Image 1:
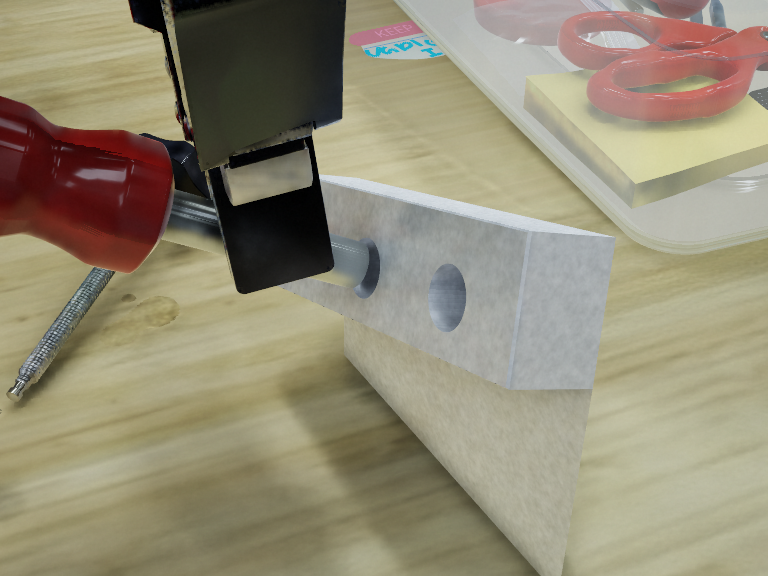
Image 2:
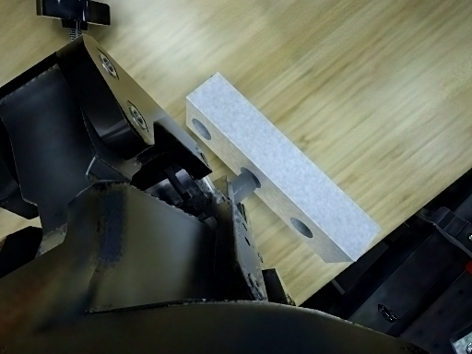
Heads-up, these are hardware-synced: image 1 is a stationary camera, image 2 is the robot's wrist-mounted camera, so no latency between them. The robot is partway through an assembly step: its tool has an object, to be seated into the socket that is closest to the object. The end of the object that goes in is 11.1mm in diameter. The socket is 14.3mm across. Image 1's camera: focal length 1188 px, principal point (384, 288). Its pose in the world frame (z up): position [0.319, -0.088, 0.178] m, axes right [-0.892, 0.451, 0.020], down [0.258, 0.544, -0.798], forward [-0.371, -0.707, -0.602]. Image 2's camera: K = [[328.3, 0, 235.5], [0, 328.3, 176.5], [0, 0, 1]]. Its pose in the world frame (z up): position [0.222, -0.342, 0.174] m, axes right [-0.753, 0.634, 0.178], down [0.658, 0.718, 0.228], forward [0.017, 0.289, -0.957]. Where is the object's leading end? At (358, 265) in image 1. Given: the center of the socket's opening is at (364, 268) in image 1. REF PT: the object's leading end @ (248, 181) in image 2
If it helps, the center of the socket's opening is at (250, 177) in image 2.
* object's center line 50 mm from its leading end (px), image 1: (153, 210)
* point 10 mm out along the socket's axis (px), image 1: (326, 266)
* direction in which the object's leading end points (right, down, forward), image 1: [0.86, 0.23, 0.46]
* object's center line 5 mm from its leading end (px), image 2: (241, 186)
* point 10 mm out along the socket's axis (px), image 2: (236, 190)
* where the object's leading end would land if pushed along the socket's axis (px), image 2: (251, 178)
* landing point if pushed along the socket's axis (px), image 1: (366, 266)

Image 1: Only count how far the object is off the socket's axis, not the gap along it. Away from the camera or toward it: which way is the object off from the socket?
toward

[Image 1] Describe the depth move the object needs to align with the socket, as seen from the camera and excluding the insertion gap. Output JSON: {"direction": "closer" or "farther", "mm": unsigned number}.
{"direction": "farther", "mm": 0.7}

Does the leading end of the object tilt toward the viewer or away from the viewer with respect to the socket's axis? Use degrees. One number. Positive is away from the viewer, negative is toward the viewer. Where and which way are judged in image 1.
-3

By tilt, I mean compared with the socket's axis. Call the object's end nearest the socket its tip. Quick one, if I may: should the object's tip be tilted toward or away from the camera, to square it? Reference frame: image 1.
Away

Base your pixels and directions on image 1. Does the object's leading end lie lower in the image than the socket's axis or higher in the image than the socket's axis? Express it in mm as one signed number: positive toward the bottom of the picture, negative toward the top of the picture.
-0.4

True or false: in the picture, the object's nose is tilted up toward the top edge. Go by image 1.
False
